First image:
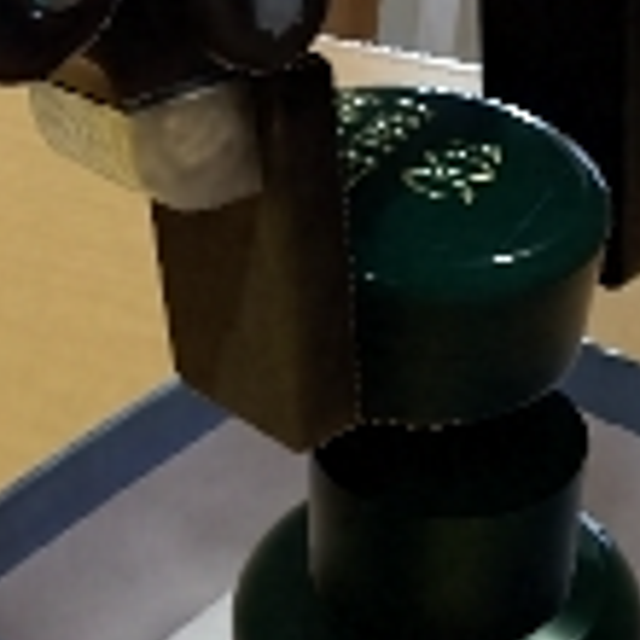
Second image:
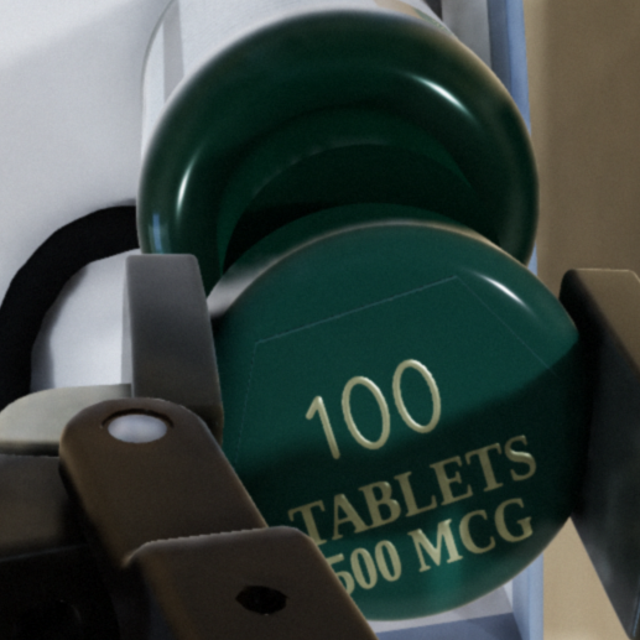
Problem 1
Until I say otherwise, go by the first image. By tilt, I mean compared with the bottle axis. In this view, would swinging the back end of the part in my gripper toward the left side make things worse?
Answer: No

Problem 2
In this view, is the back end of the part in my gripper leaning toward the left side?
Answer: No

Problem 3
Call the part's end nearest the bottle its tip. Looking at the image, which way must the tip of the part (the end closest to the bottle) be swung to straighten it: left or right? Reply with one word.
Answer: right

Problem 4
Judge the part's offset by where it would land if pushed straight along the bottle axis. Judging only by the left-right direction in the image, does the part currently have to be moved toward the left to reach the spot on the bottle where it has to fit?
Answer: No

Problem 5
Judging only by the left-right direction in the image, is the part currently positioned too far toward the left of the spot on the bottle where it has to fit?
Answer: Yes

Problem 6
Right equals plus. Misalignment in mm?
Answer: -5.5 mm

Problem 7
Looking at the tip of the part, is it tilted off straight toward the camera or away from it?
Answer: Away

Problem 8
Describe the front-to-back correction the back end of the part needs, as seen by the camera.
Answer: Leaning away from the camera

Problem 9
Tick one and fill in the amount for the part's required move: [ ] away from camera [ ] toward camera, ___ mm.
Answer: Toward camera, 5.6 mm
